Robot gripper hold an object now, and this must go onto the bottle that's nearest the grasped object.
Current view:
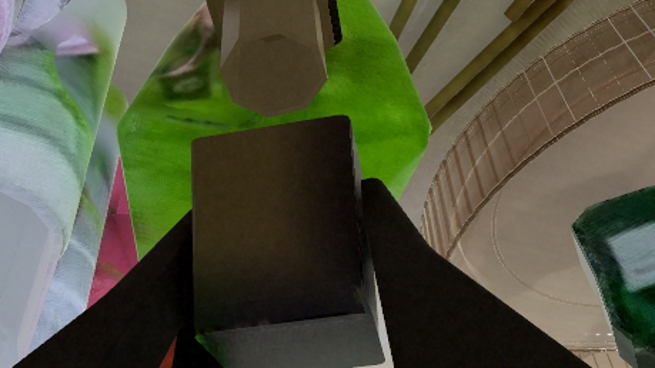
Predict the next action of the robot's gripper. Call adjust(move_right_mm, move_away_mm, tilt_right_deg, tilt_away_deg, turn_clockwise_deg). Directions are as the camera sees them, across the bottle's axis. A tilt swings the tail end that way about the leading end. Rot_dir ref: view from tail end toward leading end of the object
adjust(-1.6, -0.3, -1, -15, 0)
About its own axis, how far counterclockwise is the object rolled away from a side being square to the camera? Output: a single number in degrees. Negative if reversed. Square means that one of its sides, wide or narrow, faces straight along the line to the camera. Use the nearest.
10
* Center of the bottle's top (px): (274,74)
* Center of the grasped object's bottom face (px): (286,174)
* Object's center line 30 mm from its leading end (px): (295,329)
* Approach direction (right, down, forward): [-0.04, -0.69, 0.72]
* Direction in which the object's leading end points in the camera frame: [-0.06, -0.86, 0.51]
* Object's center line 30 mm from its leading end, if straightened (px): (292,306)
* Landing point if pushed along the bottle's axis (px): (281,75)
